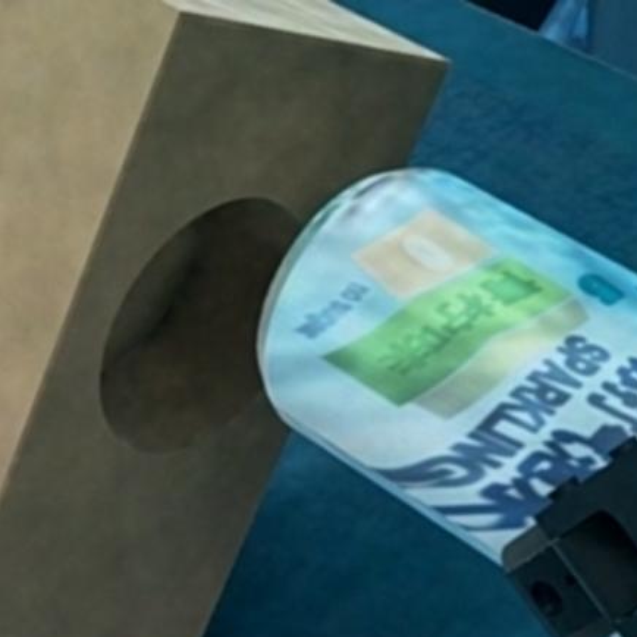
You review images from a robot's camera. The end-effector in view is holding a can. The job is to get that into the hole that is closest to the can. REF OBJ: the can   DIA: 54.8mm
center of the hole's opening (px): (206, 329)
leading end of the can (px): (346, 288)
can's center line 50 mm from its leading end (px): (548, 409)
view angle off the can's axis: 57°
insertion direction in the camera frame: [-0.59, -0.54, 0.60]
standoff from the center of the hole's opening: 20.0 mm
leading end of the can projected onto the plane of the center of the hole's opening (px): (274, 245)

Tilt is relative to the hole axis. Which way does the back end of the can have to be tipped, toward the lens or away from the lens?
Toward the lens

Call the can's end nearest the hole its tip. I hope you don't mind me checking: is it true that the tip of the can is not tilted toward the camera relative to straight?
No

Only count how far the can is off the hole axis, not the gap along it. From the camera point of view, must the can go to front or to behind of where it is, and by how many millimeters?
To front, 4.0 mm

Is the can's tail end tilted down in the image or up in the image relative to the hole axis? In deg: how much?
0°
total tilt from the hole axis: 2°
